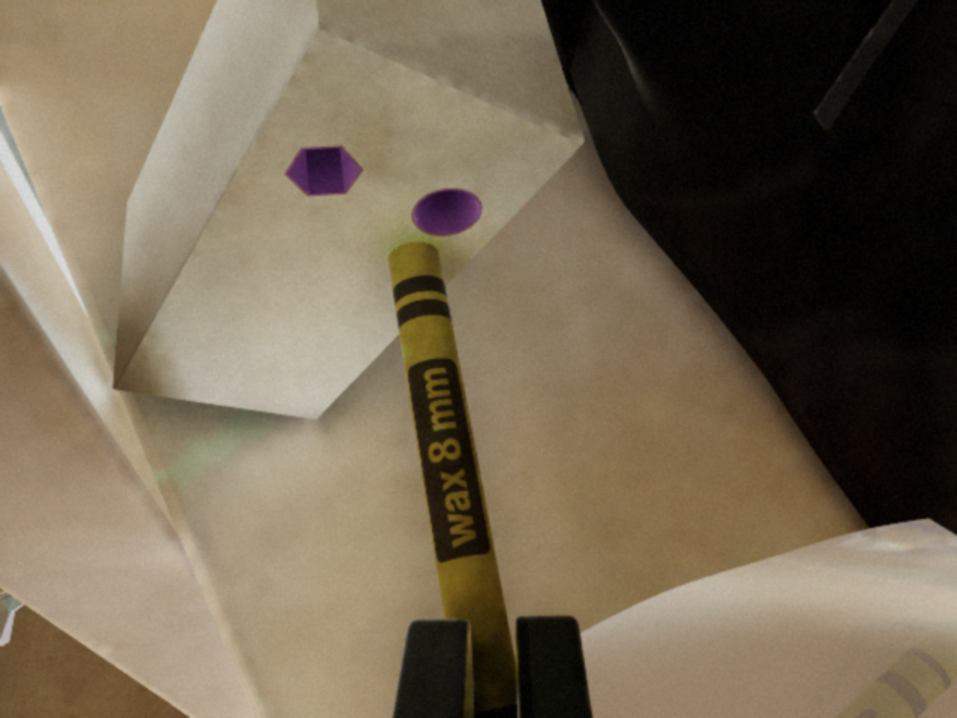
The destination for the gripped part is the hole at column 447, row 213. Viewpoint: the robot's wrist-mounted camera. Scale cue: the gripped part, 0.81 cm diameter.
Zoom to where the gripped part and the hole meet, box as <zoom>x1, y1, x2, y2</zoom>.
<zoom>230, 110, 560, 440</zoom>
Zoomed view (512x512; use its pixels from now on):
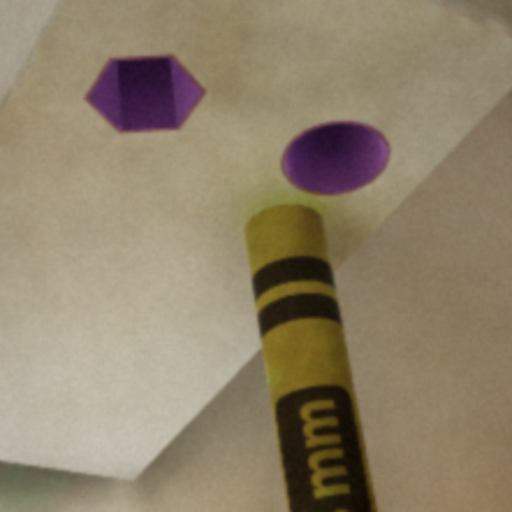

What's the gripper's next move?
Swing the gripped part's back end 7° towards the camera, pivoting on its leading end. Shift the gripped part 6.2 mm right and 7.4 mm towards the camera. Then slide it straight in.

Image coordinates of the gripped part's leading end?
(283, 223)

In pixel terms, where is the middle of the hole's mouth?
(335, 159)

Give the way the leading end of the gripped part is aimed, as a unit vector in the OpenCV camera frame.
[-0.18, -0.91, 0.38]

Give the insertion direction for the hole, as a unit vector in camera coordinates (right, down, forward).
[-0.16, -0.85, 0.50]

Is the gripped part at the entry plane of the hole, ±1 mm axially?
yes

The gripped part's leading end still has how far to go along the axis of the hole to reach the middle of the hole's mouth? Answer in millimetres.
0.9 mm

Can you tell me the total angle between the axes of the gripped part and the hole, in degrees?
8°
